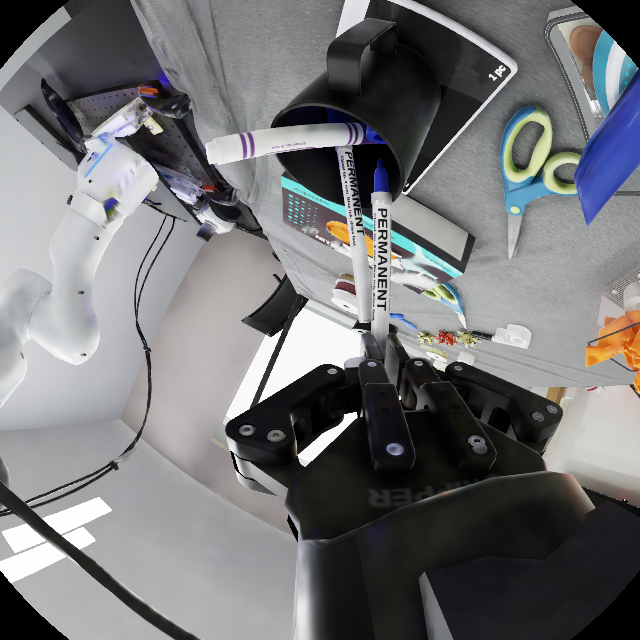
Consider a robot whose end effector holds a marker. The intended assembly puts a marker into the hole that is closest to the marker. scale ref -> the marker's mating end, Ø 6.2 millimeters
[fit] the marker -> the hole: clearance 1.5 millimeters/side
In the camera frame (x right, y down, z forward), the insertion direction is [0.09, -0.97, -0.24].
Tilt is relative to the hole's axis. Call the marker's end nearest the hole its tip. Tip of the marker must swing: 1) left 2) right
2
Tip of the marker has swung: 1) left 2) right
1
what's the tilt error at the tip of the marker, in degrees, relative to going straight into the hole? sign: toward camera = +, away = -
-2°
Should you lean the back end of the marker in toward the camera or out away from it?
away
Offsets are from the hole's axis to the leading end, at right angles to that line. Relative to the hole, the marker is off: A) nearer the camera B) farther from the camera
B
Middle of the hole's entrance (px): (381, 138)
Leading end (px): (380, 158)
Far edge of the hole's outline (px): (381, 141)
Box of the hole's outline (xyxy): [373, 134, 389, 141]
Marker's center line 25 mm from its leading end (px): (381, 197)
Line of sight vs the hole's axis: 66°
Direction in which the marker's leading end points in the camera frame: [0.00, -0.98, -0.19]
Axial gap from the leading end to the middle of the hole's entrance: 12.9 mm
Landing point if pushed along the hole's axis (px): (381, 139)
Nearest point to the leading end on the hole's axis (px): (380, 157)
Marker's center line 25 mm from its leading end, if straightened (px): (377, 197)
